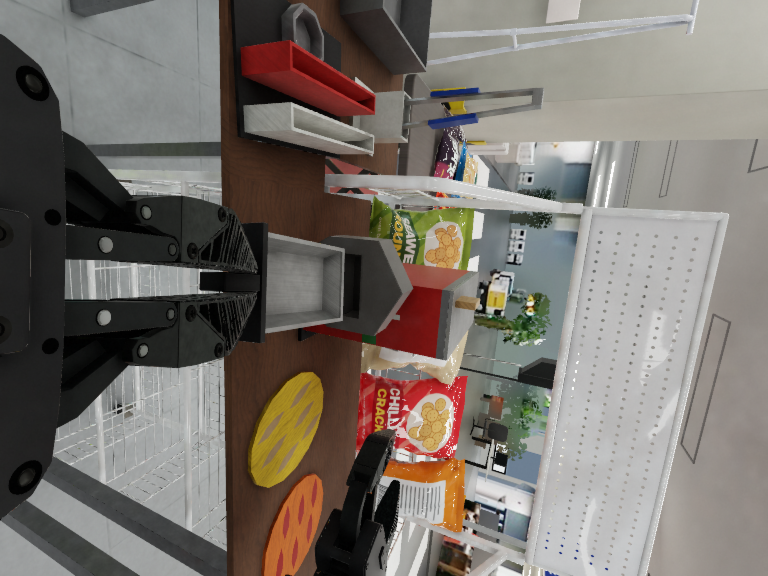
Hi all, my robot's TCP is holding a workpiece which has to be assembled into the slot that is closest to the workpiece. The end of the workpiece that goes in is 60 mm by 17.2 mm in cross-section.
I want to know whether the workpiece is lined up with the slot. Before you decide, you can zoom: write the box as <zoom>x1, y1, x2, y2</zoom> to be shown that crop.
<zoom>190, 190, 430, 430</zoom>
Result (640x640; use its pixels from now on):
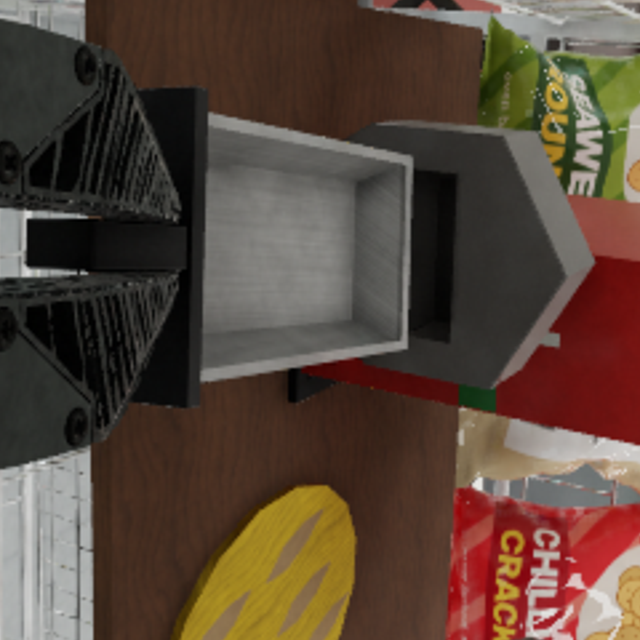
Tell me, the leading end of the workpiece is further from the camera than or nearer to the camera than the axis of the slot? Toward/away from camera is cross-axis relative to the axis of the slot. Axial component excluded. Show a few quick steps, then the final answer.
Leading end at (386, 252), slot at (429, 256)
Gap along the axis ≈ 44.3 mm
Pushed straight in, it lands at (450, 232)
Its miss has a component of 27.9 px nearer to the camera
Scale that way ≈ 2.43 px/mm
Offset = 27.9 / 2.43 = 11.5 mm
Answer: Nearer
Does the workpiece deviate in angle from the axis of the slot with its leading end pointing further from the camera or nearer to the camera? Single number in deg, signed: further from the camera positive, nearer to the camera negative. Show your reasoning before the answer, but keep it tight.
Leading end at (386, 252)
50 mm back along its center line: (290, 249)
If it were straight, that would be at (289, 282)
The difference has a component of 9.8 px nearer to the camera
At about 3.02 px/mm, that's 9.8 / 3.02 = 3.2 mm
Its rear end leans asin(3.2 / 50) = 4° that way, so its leading end points further from the camera
Answer: 4
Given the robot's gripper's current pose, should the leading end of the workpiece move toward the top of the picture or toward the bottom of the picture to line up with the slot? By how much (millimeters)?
Down, 6.1 mm
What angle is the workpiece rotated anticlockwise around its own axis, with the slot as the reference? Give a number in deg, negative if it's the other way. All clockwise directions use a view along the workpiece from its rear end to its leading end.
6
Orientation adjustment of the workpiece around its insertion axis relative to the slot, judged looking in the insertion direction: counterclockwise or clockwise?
clockwise
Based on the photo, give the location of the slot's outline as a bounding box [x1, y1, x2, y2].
[403, 168, 457, 343]
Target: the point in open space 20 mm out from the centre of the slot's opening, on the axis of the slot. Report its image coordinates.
(401, 266)
